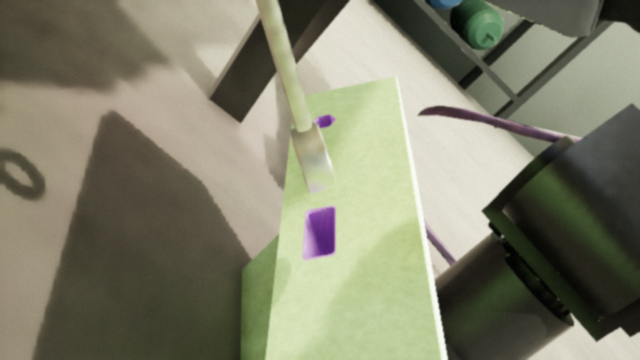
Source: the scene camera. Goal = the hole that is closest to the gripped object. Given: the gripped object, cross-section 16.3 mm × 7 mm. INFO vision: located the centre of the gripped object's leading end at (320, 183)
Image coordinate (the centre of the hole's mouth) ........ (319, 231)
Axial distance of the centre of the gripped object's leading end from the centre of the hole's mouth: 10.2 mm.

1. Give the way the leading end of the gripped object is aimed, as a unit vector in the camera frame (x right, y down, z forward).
[0.22, 0.75, 0.62]
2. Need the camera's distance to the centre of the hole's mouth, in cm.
14.7 cm
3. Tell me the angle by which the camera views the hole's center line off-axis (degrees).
48.6°
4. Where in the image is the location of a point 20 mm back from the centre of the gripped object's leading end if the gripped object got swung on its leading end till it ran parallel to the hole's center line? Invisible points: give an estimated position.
(298, 116)
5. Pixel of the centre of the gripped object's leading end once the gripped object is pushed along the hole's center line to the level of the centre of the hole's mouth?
(329, 213)
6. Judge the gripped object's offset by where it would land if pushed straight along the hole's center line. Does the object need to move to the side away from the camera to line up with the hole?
No
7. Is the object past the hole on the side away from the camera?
Yes
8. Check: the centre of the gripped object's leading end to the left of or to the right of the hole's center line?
Right
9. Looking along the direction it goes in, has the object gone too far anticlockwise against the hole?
Yes
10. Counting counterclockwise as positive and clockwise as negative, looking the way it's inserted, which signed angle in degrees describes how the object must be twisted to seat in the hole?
-13.9°
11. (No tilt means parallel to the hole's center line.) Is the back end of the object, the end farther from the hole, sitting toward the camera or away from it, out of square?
Toward the camera
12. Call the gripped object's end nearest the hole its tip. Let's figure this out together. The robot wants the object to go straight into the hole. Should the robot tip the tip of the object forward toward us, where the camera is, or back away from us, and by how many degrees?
Forward toward us, 2.1 degrees.
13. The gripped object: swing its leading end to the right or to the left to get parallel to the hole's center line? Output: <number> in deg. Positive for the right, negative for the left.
+1.1
